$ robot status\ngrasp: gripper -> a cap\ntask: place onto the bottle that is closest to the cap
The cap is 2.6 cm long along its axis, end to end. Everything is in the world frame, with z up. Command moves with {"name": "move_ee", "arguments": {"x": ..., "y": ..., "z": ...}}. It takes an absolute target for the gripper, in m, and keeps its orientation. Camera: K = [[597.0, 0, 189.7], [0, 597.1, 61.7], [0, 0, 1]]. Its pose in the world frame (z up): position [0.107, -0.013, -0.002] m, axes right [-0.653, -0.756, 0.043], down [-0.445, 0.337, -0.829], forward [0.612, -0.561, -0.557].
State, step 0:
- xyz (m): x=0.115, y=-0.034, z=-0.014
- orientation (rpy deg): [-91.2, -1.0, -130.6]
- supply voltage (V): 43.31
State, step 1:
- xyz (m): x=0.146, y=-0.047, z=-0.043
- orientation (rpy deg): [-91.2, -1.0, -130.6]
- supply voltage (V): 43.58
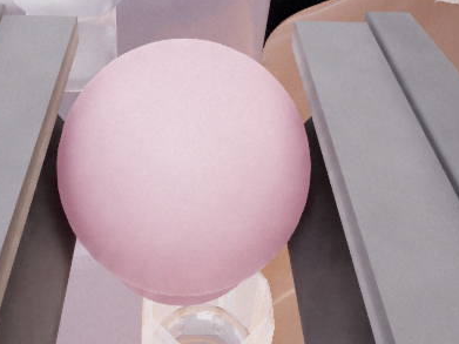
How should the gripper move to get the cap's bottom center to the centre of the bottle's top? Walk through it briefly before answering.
Now at x=0.146, y=-0.047, z=-0.043
Move by x=-0.001, y=-0.004, z=-0.016
x: 0.146 - 0.001 = 0.145
y: -0.047 - 0.004 = -0.051
z: -0.043 - 0.016 = -0.059
Final answer: {"name": "move_ee", "arguments": {"x": 0.145, "y": -0.051, "z": -0.059}}
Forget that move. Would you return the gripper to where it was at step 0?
{"name": "move_ee", "arguments": {"x": 0.115, "y": -0.034, "z": -0.014}}
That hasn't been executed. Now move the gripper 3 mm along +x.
{"name": "move_ee", "arguments": {"x": 0.149, "y": -0.047, "z": -0.043}}
